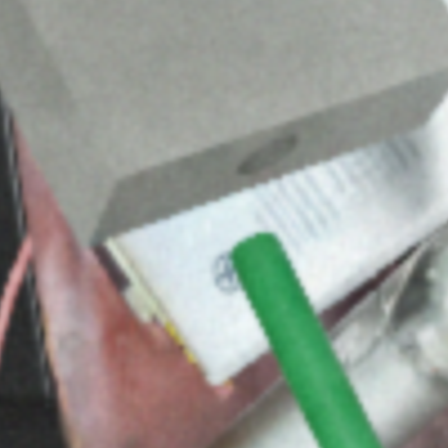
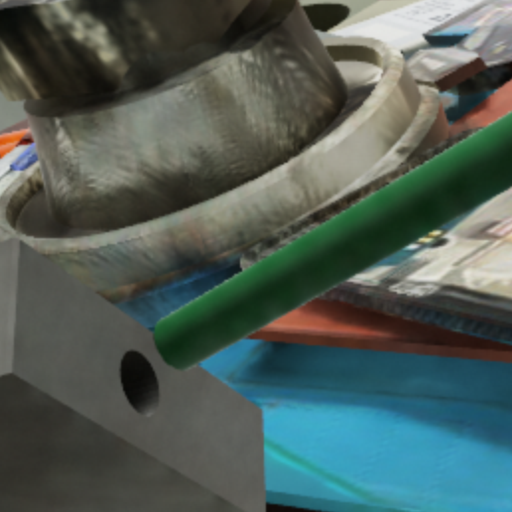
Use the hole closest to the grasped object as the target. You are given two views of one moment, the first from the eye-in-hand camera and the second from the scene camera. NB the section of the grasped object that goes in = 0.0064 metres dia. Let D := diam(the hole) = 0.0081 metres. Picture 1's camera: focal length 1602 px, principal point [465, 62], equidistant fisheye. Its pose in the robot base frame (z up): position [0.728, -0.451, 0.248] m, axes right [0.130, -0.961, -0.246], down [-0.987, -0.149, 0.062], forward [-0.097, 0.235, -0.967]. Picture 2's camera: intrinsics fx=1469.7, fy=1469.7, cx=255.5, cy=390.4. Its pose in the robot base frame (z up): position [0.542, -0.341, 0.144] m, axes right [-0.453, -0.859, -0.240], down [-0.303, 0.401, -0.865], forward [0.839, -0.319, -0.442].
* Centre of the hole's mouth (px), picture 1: [268, 155]
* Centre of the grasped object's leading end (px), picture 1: [252, 245]
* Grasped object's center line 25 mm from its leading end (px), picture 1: [342, 429]
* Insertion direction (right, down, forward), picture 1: [-0.52, -0.80, 0.31]
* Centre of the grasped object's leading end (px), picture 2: [170, 347]
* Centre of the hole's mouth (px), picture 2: [140, 383]
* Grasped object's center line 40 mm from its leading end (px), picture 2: [466, 174]
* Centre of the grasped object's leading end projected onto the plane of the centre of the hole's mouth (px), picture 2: [102, 369]
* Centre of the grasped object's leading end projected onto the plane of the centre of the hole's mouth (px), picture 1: [214, 179]
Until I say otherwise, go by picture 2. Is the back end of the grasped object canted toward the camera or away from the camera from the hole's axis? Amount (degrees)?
Toward, 3 deg
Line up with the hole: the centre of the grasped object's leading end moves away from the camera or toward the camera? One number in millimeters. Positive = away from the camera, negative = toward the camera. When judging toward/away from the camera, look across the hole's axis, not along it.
+7
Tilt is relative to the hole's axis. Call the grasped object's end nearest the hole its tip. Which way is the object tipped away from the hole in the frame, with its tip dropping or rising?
dropping
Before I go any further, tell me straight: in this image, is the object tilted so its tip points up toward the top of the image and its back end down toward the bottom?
No
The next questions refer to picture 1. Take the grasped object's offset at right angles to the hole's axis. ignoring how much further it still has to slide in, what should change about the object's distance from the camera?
make it farther
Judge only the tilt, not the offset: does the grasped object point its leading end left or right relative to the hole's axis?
Right
